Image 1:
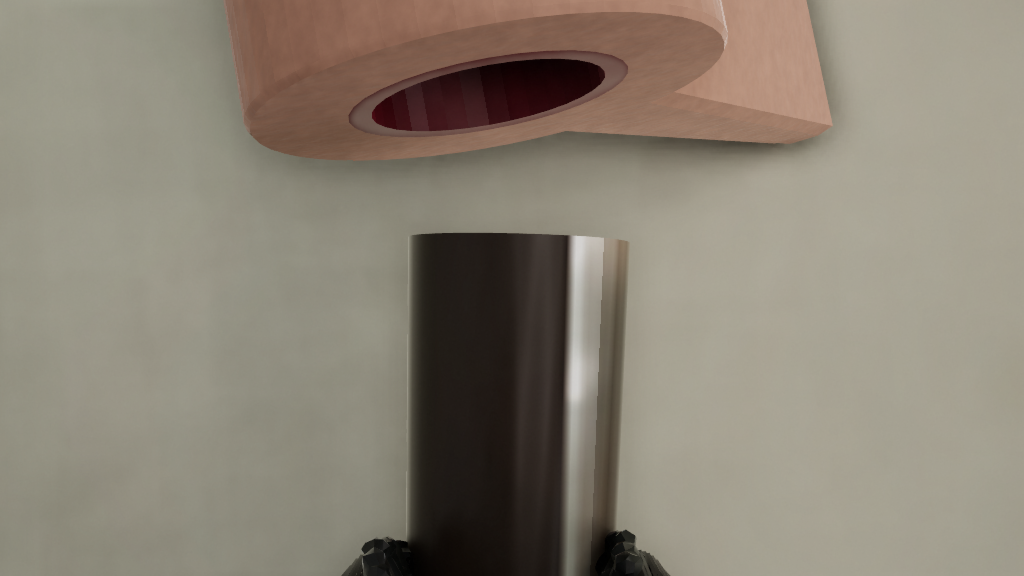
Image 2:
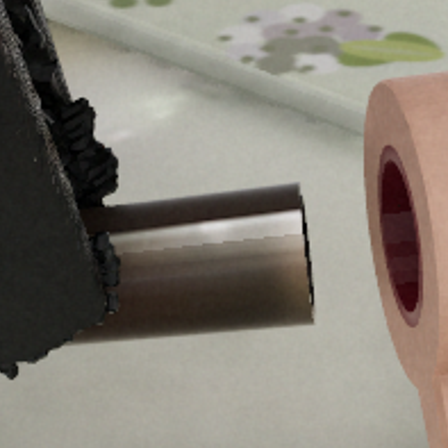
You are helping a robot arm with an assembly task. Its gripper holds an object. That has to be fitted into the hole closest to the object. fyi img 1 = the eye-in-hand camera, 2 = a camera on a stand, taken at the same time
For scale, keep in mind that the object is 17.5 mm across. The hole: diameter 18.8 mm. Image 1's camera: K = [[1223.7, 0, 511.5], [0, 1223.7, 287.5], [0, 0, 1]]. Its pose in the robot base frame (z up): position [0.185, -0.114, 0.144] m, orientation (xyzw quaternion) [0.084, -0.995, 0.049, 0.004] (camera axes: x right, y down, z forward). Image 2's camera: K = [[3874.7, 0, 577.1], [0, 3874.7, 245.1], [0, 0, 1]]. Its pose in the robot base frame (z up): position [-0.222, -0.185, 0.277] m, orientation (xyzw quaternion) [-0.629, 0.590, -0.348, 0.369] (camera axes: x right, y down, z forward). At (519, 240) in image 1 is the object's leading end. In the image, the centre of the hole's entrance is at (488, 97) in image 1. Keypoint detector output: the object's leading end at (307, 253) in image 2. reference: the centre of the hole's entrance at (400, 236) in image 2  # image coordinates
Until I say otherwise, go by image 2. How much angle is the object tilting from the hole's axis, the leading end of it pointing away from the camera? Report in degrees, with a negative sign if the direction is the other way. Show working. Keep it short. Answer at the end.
If it were straight, the object would be seen about 80° from end-on
It's seen about 92° from end-on
Its tail end leans 92 - 80 = 12° away from the camera, so its leading end points towards the camera
So: -12
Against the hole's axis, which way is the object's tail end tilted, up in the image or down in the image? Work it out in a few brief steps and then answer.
Leading end at (307, 253)
20 mm back along its center line: (142, 270)
If it were straight, that would be at (144, 275)
The difference has a component of 5.1 px up in the image
At about 8.3 px/mm, that's 5.1 / 8.3 = 0.6 mm
Its tail end leans asin(0.6 / 20) = 2° that way, so its leading end points down in the image
So: up
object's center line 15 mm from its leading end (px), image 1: (514, 429)
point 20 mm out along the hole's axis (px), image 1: (534, 344)
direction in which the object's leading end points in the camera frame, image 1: [0.03, -1.00, 0.02]
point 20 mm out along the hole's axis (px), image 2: (239, 258)
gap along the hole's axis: 11.6 mm
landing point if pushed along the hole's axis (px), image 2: (400, 240)
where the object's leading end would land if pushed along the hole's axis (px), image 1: (492, 98)
